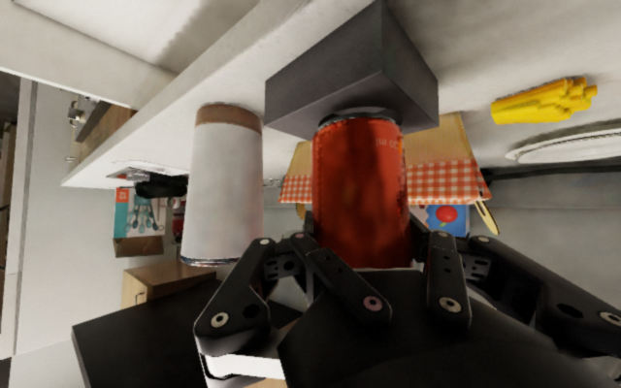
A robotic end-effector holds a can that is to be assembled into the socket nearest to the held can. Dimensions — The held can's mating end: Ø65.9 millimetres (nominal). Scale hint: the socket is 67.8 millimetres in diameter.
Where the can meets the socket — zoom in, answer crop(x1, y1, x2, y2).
crop(180, 0, 480, 300)
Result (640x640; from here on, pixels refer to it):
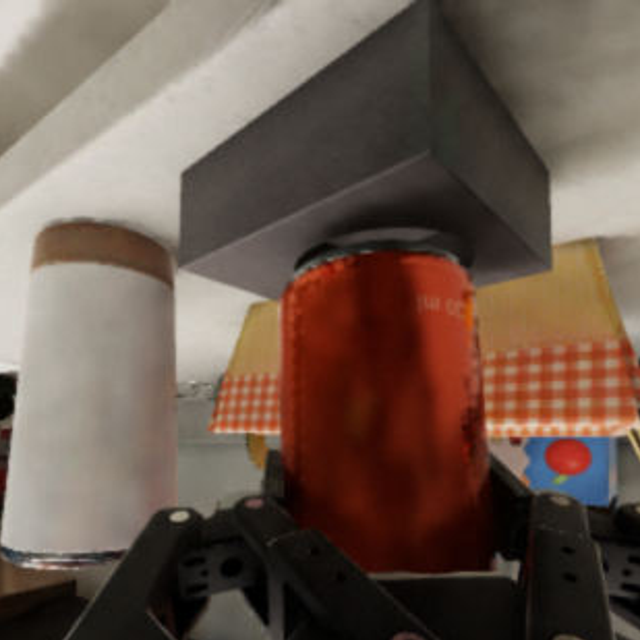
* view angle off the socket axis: 69°
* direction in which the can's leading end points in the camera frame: [-0.02, -0.99, 0.15]
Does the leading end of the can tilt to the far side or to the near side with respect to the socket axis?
far side
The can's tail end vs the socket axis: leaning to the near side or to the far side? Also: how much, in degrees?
4° to the near side
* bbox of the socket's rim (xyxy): [294, 228, 475, 297]
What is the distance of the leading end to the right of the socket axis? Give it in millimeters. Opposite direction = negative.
-4
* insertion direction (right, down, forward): [0.01, -1.00, 0.07]
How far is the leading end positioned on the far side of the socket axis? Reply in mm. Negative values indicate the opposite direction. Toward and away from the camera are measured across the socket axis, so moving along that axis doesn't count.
-18
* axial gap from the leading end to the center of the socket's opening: 10 mm
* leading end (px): (371, 276)
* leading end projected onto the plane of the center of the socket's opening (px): (371, 250)
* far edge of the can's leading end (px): (372, 305)
